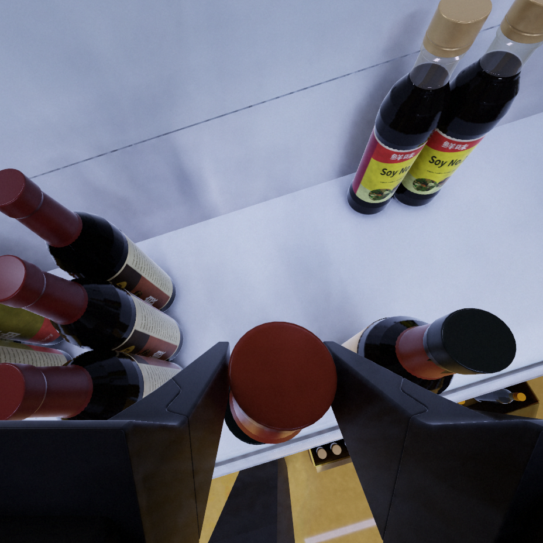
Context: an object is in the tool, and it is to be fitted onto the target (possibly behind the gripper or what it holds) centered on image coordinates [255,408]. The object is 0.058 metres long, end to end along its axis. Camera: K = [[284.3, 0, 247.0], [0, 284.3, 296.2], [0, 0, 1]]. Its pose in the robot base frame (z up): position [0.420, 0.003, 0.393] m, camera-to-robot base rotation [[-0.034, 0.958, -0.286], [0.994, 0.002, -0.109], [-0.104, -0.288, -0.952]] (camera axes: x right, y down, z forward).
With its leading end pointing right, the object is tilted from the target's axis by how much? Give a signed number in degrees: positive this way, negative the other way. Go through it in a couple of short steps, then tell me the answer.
Leading end at (269, 398)
50 mm back along its center line: (280, 373)
If it were straight, that would be at (265, 406)
The difference has a component of 15.7 px right
At about 3.18 px/mm, that's 15.7 / 3.18 = 4.9 mm
Its tail end leans asin(4.9 / 50) = 6° that way, so its leading end points left
So: -6
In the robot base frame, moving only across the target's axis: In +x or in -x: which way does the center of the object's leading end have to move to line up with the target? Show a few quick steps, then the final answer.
Move right ≈ -7.6 mm, along [-0.03, 1.00, 0.00]
Move down in the image ≈ 5.0 mm, along [1.00, 0.03, 0.00]
x: -7.6 × -0.03 + 5.0 × 1.0 = 5.2 mm
So: +x
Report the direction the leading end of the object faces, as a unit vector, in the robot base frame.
[0.20, -0.09, -0.97]
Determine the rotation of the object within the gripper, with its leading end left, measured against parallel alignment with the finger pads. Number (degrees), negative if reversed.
0
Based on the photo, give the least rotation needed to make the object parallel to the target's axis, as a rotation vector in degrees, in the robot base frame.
[5, 12, 0]
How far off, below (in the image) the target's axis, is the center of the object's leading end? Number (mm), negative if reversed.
-5.0
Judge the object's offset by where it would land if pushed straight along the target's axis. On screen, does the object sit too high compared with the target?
Yes
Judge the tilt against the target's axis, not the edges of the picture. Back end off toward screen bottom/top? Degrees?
Toward screen top, 12°
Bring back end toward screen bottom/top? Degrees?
Toward screen bottom, 12°
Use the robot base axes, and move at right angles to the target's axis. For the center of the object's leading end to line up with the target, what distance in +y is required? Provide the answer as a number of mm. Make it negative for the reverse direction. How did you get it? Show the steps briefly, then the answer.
Move right ≈ -7.6 mm, along [-0.03, 1.00, 0.00]
Move down in the image ≈ 5.0 mm, along [1.00, 0.03, 0.00]
y: -7.6 × 1.0 + 5.0 × 0.03 = -7.4 mm
So: -7.4
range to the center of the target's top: 15.2 cm
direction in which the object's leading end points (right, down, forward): [0.00, 0.47, 0.88]
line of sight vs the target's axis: 6 degrees
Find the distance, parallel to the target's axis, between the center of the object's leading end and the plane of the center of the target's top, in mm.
Unclear when looking along the axis: about 0 to 13 mm. A look from the side would settle it.
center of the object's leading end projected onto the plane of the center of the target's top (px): (270, 397)
